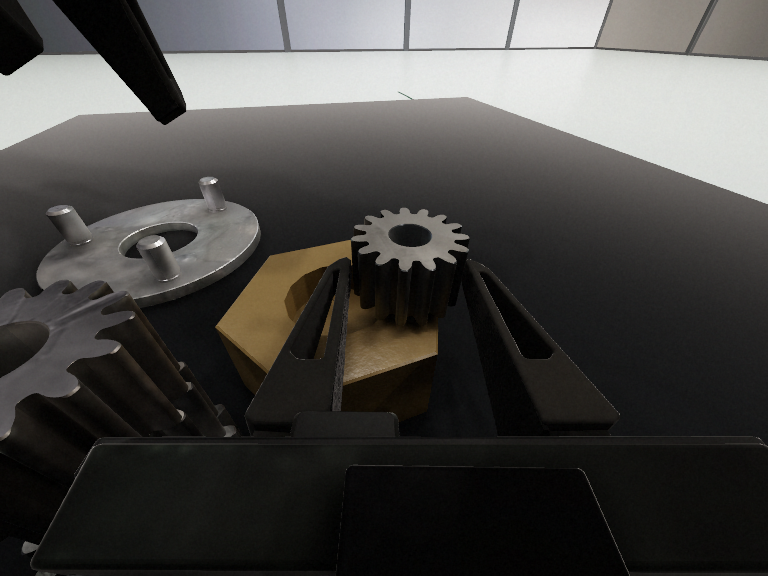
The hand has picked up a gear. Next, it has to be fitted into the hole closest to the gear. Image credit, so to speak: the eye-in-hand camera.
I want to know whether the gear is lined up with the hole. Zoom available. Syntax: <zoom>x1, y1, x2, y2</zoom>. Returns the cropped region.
<zoom>110, 50, 530, 470</zoom>
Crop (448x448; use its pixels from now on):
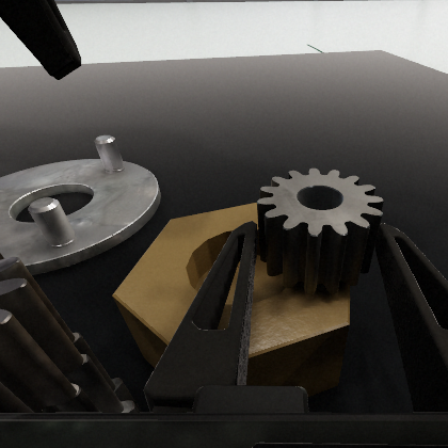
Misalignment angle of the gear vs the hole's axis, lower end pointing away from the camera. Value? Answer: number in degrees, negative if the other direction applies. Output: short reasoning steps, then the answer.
If it were straight, the gear would be seen about 50° from end-on
It's seen about 49° from end-on
Its upper end leans 50 - 49 = 1° nearer to the camera, so its lower end points further from the camera
Answer: 1
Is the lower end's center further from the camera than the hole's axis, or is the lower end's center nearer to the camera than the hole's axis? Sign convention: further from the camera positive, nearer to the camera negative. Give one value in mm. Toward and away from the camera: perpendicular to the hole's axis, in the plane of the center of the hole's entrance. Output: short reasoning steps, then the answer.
Lower end at (315, 254), hole at (244, 261)
Gap along the axis ≈ 4.7 mm
Pushed straight in, it lands at (314, 263)
Its miss has a component of 4.0 px nearer to the camera
Scale that way ≈ 1.69 px/mm
Offset = 4.0 / 1.69 = 2.4 mm
Answer: -2.4
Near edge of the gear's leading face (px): (321, 295)
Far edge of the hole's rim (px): (247, 228)
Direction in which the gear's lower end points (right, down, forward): [-0.02, 0.75, 0.66]
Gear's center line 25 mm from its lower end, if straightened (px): (318, 197)
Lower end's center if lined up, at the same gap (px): (242, 252)
